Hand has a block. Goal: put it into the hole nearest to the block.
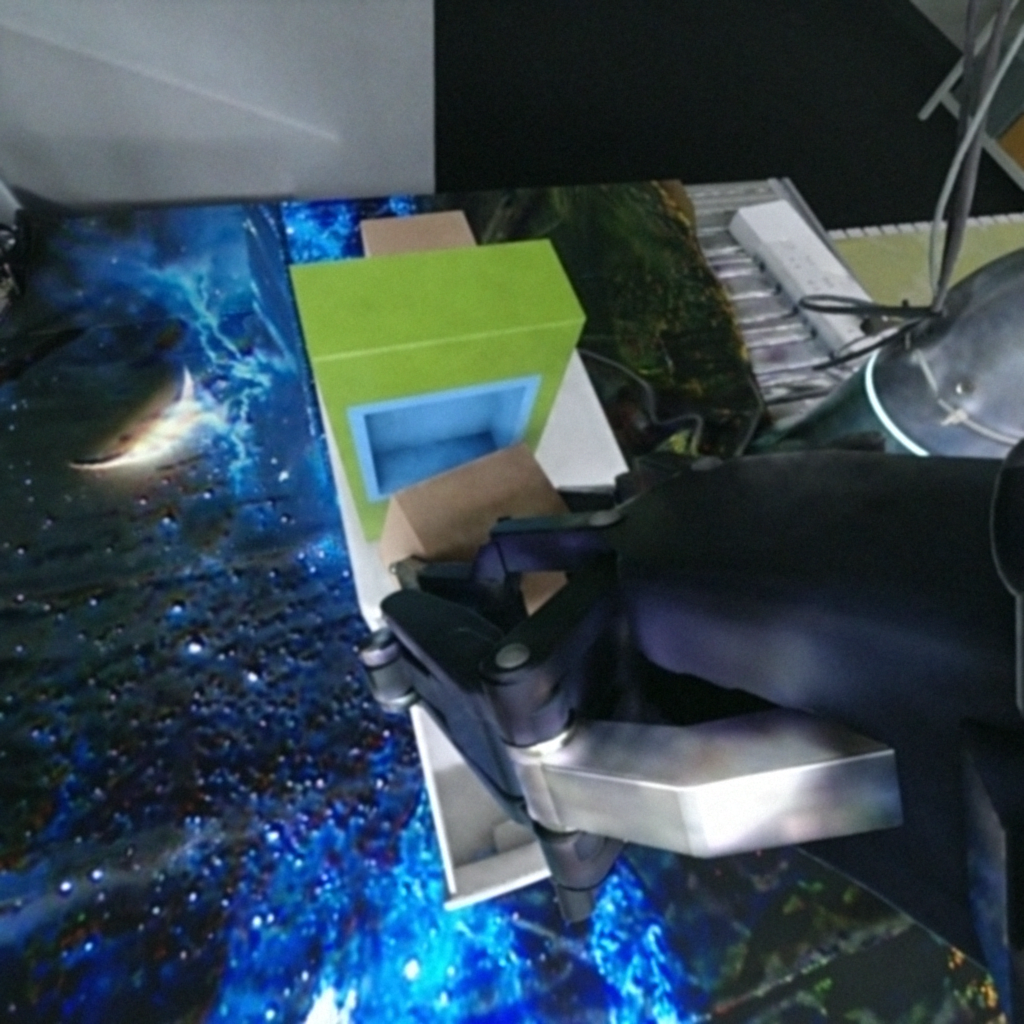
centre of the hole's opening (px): [445, 445]
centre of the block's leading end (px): [445, 499]
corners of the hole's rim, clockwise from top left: [363, 414], [527, 385], [504, 468], [379, 495]
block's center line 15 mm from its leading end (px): [464, 530]
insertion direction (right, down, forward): [-0.31, -0.89, 0.35]
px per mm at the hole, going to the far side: 1.2
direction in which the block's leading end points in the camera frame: [-0.52, -0.83, 0.21]
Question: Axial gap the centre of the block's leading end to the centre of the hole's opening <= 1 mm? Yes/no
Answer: no
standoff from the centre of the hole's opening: 17.7 mm
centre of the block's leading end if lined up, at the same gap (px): [457, 484]
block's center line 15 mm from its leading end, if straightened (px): [455, 532]
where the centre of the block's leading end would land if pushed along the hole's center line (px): [434, 462]
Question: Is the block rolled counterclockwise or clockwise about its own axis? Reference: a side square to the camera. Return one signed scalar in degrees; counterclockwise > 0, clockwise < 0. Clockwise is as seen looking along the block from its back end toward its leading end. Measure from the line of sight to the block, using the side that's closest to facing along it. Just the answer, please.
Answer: -23
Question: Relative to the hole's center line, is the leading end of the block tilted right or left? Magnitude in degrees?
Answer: 13 degrees left
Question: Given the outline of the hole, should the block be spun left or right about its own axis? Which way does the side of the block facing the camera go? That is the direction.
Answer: left
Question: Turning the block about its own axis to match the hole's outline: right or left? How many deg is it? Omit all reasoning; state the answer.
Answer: 9 degrees left
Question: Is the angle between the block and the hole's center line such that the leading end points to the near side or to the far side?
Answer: near side
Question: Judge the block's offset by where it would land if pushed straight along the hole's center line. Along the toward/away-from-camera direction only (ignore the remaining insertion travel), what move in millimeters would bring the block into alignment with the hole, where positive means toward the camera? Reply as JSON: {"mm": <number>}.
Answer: {"mm": 11.0}
